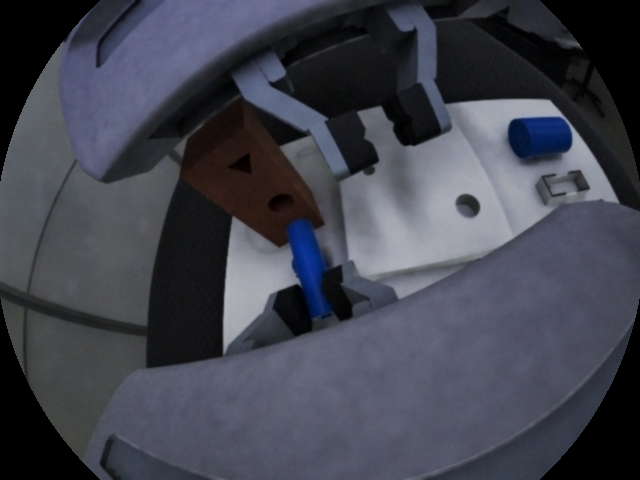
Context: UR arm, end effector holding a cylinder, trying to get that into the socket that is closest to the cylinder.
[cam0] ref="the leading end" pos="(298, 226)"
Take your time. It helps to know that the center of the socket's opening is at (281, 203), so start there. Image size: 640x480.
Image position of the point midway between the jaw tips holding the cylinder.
(317, 287)

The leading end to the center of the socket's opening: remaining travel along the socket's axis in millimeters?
20 mm

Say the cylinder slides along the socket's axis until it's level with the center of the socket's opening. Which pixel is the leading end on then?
(290, 200)

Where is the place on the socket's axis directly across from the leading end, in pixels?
(288, 229)

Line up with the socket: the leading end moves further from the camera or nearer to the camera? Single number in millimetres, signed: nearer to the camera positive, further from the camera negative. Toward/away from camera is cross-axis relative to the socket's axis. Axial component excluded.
0
